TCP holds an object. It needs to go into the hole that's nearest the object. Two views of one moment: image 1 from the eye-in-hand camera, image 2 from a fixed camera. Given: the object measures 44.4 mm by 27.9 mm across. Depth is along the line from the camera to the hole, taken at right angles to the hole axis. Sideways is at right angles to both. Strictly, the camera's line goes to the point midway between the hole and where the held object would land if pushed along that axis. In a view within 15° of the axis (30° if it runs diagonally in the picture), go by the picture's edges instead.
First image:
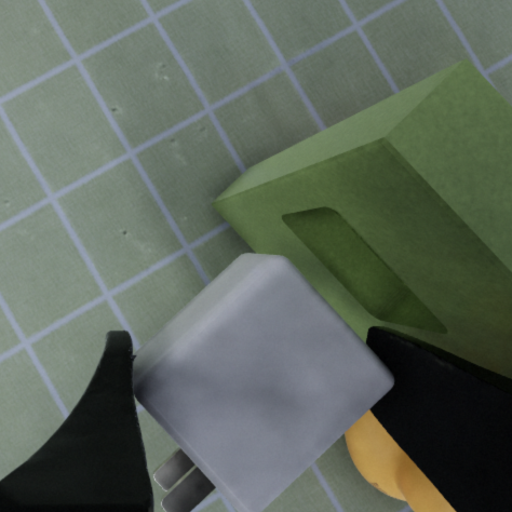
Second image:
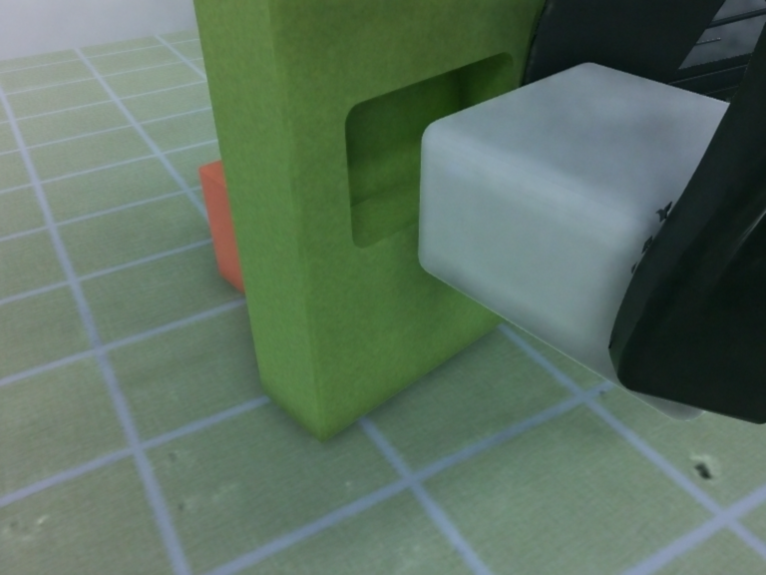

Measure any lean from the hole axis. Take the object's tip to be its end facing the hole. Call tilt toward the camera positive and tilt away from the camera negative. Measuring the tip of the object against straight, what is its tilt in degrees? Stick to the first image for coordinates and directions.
+2°
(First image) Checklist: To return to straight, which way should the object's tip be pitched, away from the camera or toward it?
The tip should be pitched 2° away from the camera.
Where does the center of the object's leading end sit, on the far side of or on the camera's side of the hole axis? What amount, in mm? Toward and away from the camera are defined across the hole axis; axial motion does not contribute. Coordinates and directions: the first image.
camera's side, 4.1 mm
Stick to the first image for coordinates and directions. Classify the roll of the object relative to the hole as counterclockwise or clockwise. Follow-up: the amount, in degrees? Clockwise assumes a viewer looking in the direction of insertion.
0 degrees
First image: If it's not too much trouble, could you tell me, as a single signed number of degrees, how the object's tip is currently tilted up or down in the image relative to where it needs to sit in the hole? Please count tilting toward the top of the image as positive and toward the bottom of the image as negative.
-2°
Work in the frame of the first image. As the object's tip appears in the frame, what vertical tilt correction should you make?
Tip tilted up
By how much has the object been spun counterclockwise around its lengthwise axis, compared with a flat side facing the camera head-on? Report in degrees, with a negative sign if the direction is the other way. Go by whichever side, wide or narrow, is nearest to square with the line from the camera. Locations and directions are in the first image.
-25
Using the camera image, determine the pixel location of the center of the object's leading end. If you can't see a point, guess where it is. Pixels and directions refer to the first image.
(316, 307)
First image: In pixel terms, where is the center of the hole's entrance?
(355, 268)
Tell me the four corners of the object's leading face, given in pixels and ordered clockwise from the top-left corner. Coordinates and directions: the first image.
(247, 249), (286, 251), (403, 379), (340, 351)
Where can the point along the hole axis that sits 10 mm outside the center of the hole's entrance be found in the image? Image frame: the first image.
(331, 292)
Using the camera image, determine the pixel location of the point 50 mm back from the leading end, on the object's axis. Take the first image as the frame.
(185, 429)
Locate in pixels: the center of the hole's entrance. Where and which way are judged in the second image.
(436, 148)
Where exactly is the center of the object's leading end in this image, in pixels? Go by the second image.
(499, 159)
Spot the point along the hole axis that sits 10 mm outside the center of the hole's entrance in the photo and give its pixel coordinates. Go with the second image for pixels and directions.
(473, 162)
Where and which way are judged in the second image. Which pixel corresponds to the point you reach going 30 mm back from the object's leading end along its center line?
(647, 223)
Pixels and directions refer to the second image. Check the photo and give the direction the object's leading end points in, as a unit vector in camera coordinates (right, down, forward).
[-0.67, -0.44, 0.60]
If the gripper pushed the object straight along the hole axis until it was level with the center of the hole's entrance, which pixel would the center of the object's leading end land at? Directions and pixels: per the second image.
(430, 133)
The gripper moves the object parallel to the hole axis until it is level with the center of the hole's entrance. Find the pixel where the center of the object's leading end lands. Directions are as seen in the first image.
(359, 264)
